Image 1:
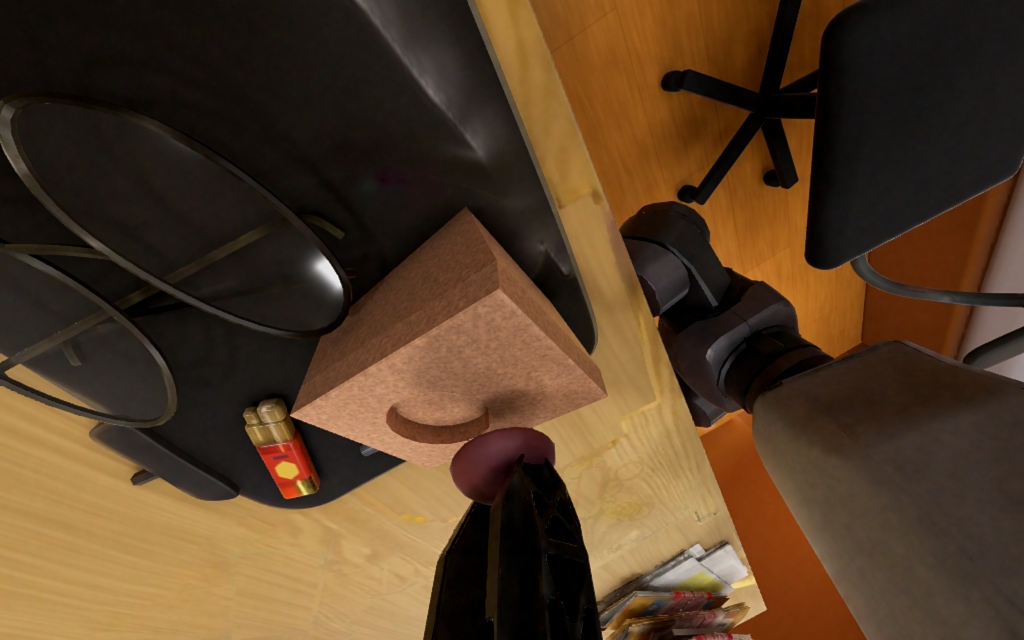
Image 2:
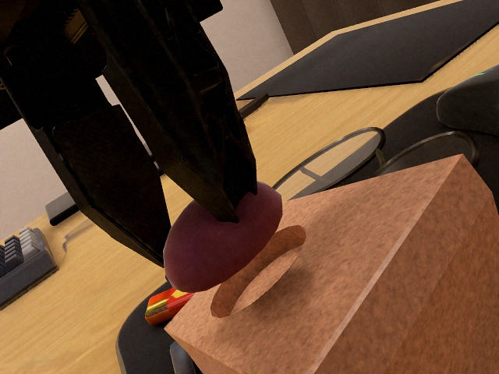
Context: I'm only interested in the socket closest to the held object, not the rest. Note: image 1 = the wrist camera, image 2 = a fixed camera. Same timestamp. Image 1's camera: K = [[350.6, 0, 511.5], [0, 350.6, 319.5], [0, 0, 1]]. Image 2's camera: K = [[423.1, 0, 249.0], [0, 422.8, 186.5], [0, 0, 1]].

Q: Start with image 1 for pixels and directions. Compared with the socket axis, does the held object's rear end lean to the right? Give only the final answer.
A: yes
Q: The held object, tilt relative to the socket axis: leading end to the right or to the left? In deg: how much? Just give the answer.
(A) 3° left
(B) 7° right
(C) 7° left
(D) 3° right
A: C
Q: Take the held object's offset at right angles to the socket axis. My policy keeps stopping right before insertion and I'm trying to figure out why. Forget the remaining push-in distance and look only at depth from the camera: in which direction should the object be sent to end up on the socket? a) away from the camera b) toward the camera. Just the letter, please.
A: a
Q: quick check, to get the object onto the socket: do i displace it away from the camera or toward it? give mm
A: away from the camera, 9.6 mm
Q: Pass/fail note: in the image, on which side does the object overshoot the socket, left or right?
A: Right
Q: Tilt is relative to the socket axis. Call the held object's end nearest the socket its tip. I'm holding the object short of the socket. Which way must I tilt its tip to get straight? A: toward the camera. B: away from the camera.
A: A
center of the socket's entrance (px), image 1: (440, 420)
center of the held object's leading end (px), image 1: (502, 454)
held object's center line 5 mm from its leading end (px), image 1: (504, 467)
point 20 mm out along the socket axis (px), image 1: (436, 467)
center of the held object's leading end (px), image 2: (230, 243)
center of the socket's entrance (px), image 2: (257, 268)
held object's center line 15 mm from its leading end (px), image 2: (197, 205)
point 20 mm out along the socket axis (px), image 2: (219, 228)
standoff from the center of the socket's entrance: 20.0 mm
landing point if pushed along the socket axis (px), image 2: (275, 291)
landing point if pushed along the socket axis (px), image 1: (499, 407)
